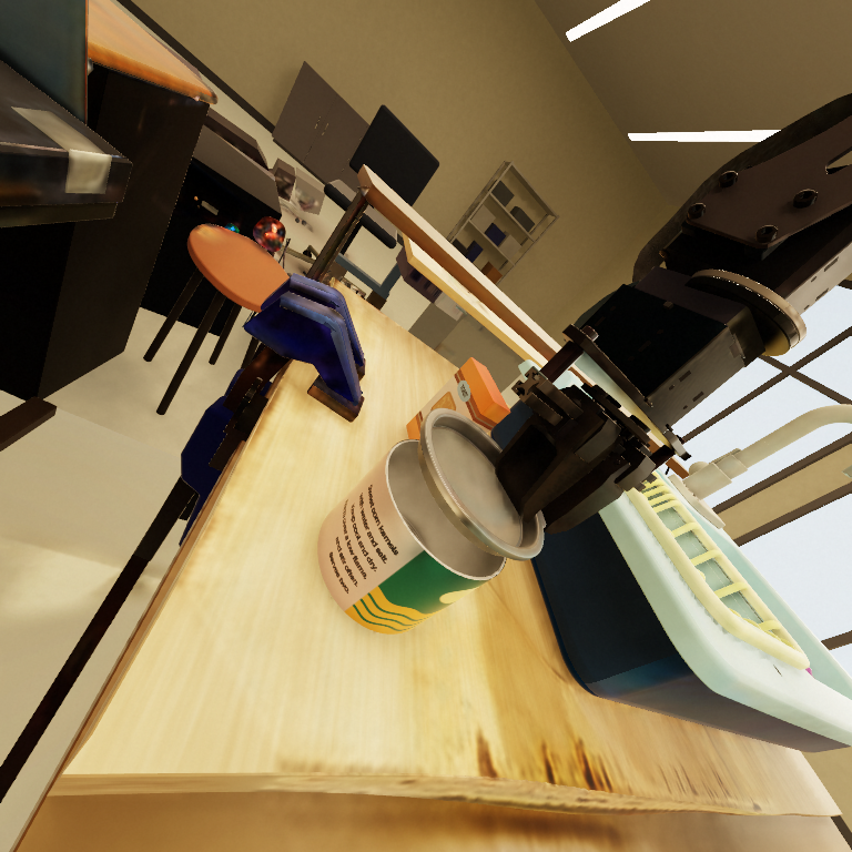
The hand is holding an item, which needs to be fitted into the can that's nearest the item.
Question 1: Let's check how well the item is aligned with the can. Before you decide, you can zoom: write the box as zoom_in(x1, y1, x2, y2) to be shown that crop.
zoom_in(300, 330, 580, 610)
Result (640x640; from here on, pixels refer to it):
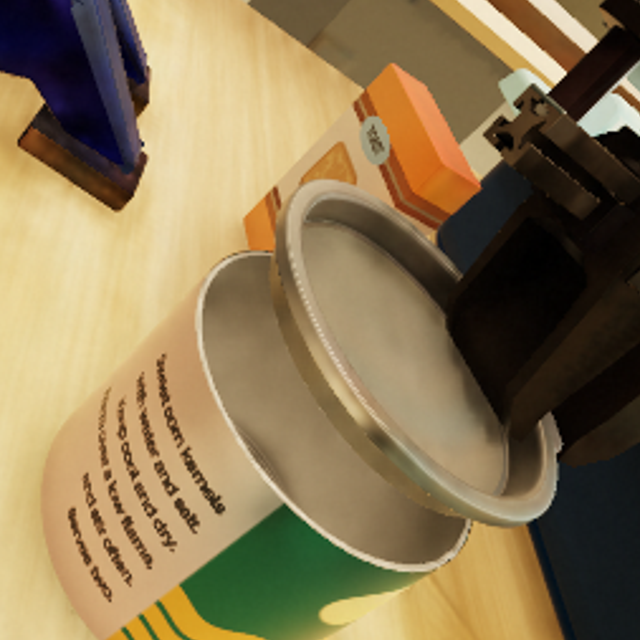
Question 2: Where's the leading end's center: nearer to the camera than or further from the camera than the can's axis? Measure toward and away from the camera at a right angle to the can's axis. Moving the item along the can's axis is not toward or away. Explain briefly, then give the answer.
Leading end at [391, 358], can at [344, 391]
Gap along the axis ≈ 9.9 mm
Pushed straight in, it lands at [353, 389]
Its miss has a component of 8.9 px further from the camera
Scale that way ≈ 2.88 px/mm
Offset = 8.9 / 2.88 = 3.1 mm
=> Further
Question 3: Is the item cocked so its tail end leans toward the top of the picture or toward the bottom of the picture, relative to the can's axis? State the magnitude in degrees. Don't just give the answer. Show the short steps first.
Leading end at [391, 358]
10 mm back along its center line: [434, 327]
If it were straight, that would be at [431, 324]
The difference has a component of 3.5 px toward the bottom of the picture
At about 6.02 px/mm, that's 3.5 / 6.02 = 0.6 mm
Its tail end leans asin(0.6 / 10) = 3° that way, so its leading end points toward the top of the picture
=> 3° down
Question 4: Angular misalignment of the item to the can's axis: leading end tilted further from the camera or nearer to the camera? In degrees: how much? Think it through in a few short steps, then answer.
If it were straight, the item would be seen about 63° from end-on
It's seen about 64° from end-on
Its tail end leans 64 - 63 = 1° further from the camera, so its leading end points nearer to the camera
=> 1° nearer
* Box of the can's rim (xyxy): [201, 256, 468, 564]
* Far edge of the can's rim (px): [403, 343]
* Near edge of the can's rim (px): [257, 462]
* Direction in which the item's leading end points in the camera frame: [-0.68, 0.60, 0.43]
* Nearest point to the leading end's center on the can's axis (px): [382, 360]
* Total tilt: 4°
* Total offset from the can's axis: 3.2 mm
